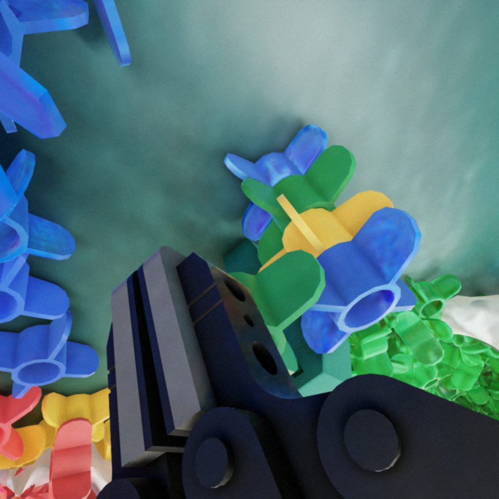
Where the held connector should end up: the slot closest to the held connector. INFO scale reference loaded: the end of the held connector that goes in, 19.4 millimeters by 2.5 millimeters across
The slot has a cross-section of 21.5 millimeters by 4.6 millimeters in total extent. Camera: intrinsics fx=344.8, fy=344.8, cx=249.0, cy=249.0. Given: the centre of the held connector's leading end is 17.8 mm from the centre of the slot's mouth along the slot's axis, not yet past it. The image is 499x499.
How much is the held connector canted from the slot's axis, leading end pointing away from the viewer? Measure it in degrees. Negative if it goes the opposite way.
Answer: -5
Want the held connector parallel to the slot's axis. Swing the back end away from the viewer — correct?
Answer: No
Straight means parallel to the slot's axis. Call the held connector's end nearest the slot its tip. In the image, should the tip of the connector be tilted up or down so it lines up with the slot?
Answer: up
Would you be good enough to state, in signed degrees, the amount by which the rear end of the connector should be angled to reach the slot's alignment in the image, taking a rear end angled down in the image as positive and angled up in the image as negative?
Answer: +3°
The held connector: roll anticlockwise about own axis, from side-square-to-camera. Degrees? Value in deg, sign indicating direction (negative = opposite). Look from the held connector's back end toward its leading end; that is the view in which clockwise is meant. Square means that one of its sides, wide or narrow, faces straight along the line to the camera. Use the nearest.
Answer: -31
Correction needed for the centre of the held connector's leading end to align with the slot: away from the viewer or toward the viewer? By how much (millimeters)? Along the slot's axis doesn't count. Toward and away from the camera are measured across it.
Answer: 13 mm away
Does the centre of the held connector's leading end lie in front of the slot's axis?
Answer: Yes
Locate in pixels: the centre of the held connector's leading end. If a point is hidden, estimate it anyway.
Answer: [290, 355]
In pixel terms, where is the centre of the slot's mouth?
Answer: [286, 350]
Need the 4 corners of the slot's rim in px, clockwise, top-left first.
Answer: [271, 332], [279, 325], [303, 371], [293, 378]
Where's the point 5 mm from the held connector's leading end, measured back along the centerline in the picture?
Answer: [282, 350]
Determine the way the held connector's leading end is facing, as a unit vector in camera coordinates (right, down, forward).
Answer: [0.60, 0.51, 0.62]
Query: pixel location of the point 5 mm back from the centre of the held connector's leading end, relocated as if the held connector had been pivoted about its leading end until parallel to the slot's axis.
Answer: [283, 352]
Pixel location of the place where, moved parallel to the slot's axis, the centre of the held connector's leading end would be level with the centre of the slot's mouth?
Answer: [314, 366]
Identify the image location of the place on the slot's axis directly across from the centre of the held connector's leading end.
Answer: [262, 339]
